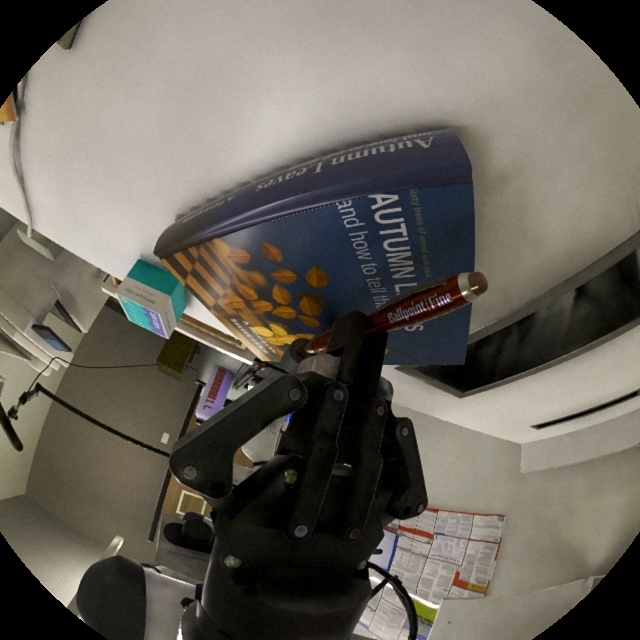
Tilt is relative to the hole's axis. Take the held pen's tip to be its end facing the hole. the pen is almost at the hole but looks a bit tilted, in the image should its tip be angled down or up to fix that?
its tip should be angled down.
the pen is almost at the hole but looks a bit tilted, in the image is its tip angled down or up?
its tip is angled up.
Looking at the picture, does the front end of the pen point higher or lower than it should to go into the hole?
higher
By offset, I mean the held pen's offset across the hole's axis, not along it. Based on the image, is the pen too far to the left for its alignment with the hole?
No
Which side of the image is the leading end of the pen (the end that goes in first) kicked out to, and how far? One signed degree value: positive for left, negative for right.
7°
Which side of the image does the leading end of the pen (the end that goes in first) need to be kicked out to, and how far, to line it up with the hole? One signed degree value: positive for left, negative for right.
-7°
